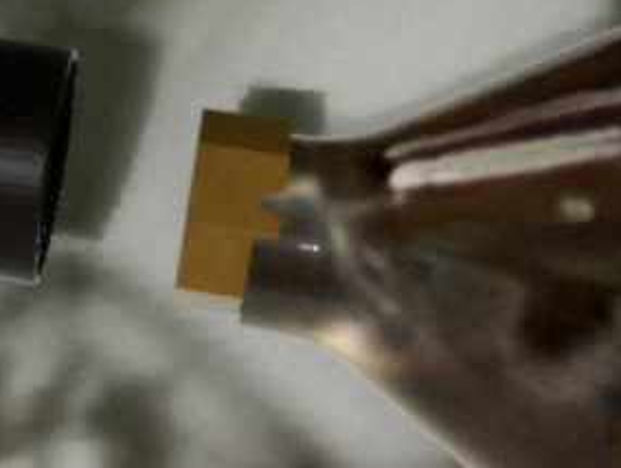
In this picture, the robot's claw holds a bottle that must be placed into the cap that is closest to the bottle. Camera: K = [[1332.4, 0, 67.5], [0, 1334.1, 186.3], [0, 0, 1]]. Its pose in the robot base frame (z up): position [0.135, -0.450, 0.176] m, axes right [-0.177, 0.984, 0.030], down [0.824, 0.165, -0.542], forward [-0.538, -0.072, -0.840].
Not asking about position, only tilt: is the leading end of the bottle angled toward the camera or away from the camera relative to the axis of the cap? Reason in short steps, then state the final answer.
Leading end at (186, 206)
50 mm back along its center line: (578, 264)
If it were straight, that would be at (573, 270)
The difference has a component of 3.9 px toward the camera
At about 2.42 px/mm, that's 3.9 / 2.42 = 1.6 mm
Its back end leans asin(1.6 / 50) = 2° that way, so its leading end points away from the camera
Answer: away

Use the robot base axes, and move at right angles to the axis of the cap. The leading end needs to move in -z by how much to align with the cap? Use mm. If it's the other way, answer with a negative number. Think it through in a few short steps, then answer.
Move down in the image ≈ -2.3 mm, along [0.84, 0.00, -0.54]
Move away from the camera ≈ -2.5 mm, along [-0.54, 0.00, -0.84]
z: -2.3 × -0.54 + -2.5 × -0.84 = 3.3 mm
Answer: -3.3

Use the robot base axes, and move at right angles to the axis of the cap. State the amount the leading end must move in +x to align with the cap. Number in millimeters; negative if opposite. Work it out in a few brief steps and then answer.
Move down in the image ≈ -2.3 mm, along [0.84, 0.00, -0.54]
Move away from the camera ≈ -2.5 mm, along [-0.54, 0.00, -0.84]
x: -2.3 × 0.84 + -2.5 × -0.54 = -0.6 mm
Answer: -0.6

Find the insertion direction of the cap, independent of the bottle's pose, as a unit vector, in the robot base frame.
[0.00, -1.00, -0.01]

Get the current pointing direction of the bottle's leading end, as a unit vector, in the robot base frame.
[0.00, -1.00, -0.04]

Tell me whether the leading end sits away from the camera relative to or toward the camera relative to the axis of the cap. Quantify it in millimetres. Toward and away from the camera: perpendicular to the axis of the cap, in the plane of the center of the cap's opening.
Unclear from this view: probably between 9.0 mm toward and 5.0 mm away. I'd look again from closer, or from another side.

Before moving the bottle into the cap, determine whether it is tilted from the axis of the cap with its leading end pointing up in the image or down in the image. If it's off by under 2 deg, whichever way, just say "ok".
ok

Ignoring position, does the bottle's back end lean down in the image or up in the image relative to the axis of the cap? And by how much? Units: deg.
up, 1 deg

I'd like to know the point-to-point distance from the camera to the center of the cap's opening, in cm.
17.3 cm

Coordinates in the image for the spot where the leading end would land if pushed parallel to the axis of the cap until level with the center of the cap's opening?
(54, 184)
